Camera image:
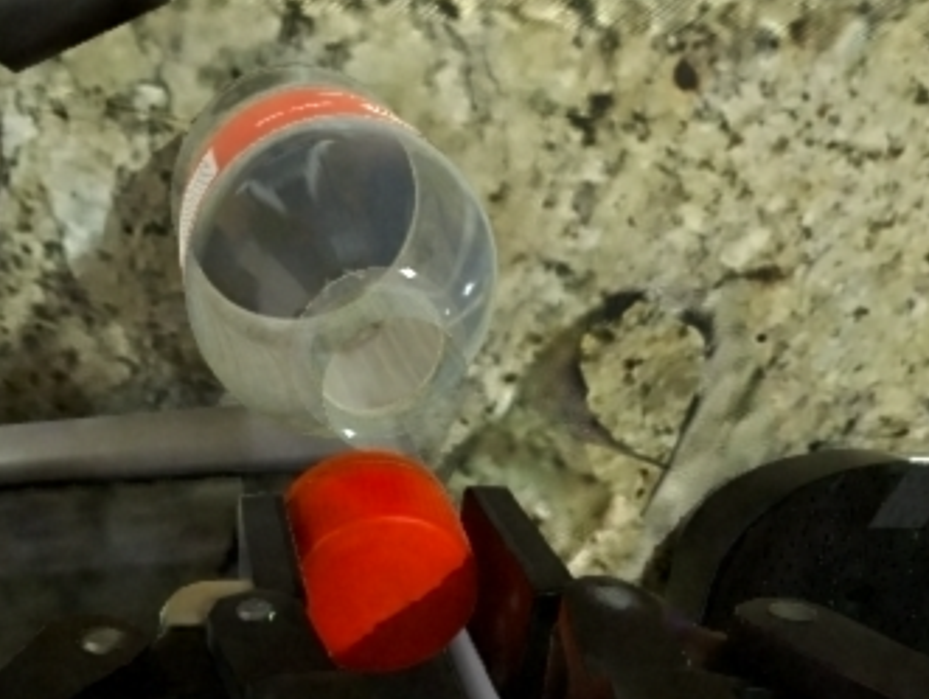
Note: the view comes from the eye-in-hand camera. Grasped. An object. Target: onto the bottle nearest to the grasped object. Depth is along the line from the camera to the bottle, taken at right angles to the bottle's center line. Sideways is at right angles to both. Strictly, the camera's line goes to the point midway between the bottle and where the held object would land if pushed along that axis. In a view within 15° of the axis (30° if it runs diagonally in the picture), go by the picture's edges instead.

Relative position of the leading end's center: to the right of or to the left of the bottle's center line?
left
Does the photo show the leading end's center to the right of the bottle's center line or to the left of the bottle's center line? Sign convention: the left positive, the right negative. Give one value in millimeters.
14.3
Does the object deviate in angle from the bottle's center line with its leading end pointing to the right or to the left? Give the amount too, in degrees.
1 degree right
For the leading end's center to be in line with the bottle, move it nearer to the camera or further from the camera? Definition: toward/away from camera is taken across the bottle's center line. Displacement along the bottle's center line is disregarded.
nearer
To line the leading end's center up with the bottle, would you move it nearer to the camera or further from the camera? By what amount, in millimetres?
13.0 mm nearer
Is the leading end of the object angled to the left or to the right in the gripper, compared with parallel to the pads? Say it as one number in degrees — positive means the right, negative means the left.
0
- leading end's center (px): (362, 532)
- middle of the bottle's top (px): (379, 358)
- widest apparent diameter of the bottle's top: 181 px
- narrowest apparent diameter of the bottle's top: 164 px
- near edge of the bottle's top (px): (346, 277)
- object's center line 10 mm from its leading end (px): (373, 564)
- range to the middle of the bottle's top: 20.0 cm
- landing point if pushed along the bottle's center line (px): (333, 447)
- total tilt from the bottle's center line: 2 degrees
